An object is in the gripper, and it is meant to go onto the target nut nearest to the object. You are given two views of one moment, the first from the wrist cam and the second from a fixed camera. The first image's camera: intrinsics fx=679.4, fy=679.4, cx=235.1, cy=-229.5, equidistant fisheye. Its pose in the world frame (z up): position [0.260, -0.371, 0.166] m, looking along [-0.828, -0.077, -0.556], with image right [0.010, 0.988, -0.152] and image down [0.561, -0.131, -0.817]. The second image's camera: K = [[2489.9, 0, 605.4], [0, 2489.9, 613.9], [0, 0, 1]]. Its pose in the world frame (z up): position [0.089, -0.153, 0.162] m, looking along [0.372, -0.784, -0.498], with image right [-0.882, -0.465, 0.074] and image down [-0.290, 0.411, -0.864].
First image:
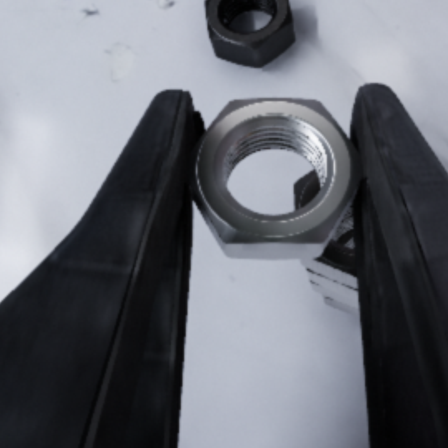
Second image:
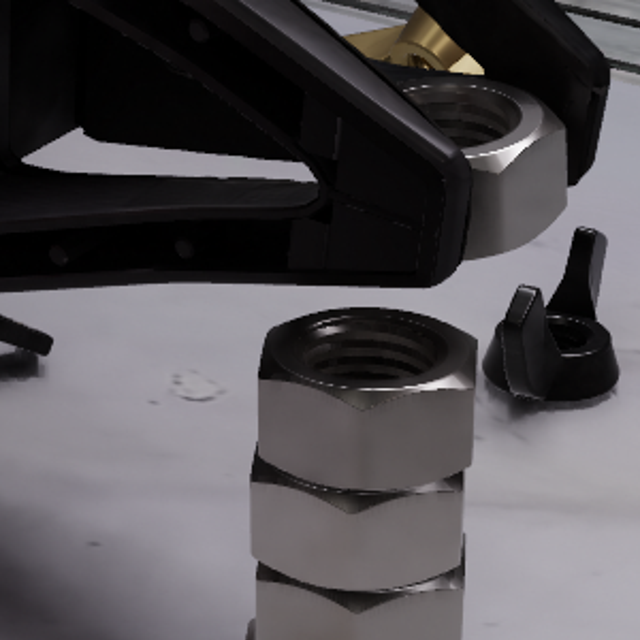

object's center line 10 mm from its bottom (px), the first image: (274, 171)
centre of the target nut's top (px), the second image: (372, 345)
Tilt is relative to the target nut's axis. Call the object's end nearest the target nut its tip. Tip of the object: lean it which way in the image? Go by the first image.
Right
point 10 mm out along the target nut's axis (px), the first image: (362, 188)
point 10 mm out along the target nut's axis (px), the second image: (375, 260)
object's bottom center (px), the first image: (273, 191)
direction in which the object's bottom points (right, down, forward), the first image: [0.03, 0.81, 0.59]
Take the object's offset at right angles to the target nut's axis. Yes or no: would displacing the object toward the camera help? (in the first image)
Yes
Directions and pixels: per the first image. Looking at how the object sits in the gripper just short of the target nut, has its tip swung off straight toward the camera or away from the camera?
Its tip has swung 2° away from the camera.
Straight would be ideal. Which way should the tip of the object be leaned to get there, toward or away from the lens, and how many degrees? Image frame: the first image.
Toward the lens, 2°
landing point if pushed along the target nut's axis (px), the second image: (444, 307)
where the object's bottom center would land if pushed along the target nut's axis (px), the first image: (280, 212)
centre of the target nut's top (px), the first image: (362, 207)
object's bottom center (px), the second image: (448, 217)
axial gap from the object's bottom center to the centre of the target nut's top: 1.09 cm
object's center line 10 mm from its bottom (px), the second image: (443, 134)
